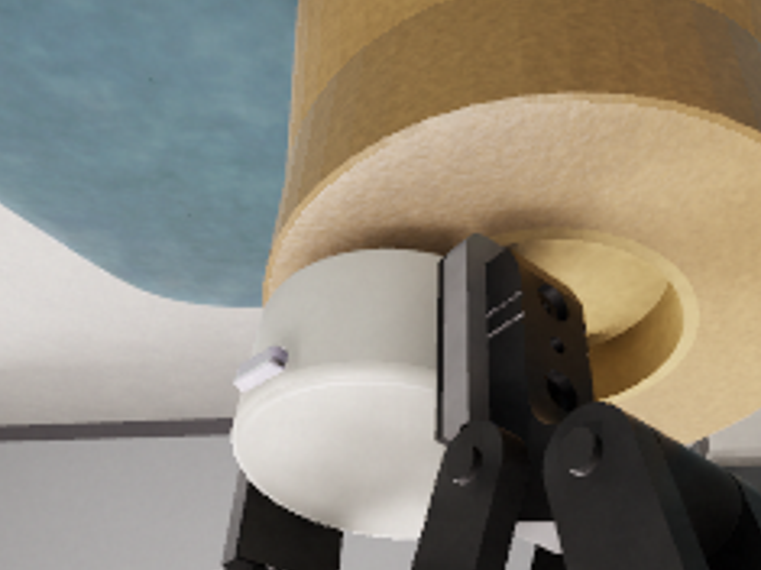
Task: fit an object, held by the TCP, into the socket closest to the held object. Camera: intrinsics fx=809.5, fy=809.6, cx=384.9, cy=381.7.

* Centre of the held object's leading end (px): (399, 351)
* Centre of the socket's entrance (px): (541, 336)
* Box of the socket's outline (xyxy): [407, 239, 683, 410]
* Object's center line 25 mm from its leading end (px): (386, 461)
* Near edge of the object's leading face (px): (389, 247)
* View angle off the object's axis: 51°
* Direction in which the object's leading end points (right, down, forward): [0.10, -0.79, 0.60]
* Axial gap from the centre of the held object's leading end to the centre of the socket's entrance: 11 mm
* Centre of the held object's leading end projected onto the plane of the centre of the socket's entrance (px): (402, 309)

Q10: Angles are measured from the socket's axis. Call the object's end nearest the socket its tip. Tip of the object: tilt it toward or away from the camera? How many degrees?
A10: Toward, 2°

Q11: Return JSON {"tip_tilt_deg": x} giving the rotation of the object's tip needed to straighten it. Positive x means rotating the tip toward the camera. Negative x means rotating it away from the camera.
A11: {"tip_tilt_deg": 2}

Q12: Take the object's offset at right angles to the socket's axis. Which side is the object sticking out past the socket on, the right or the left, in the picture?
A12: left

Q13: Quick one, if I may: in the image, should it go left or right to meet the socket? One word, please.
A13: right

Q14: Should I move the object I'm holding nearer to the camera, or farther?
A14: I should move it farther.
